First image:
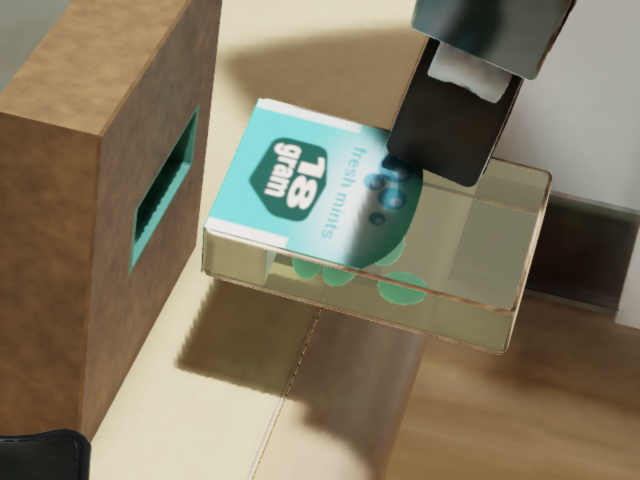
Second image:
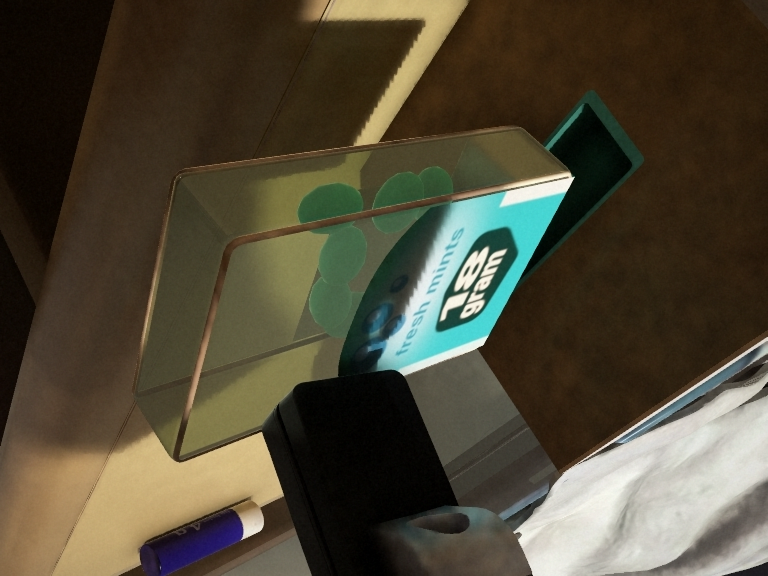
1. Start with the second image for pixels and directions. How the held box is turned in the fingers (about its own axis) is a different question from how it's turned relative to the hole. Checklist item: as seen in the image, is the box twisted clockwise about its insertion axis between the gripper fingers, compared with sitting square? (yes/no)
No
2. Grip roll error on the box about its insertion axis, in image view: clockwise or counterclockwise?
counterclockwise
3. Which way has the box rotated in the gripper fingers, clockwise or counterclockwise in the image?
Counterclockwise
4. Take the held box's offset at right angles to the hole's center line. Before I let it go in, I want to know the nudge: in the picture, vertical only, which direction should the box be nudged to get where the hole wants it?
Up
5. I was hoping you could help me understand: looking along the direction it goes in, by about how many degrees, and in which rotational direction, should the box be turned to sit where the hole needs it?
14° clockwise
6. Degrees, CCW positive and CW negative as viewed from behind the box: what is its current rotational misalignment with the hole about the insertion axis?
14°
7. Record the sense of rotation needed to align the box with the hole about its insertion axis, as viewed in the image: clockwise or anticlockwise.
clockwise
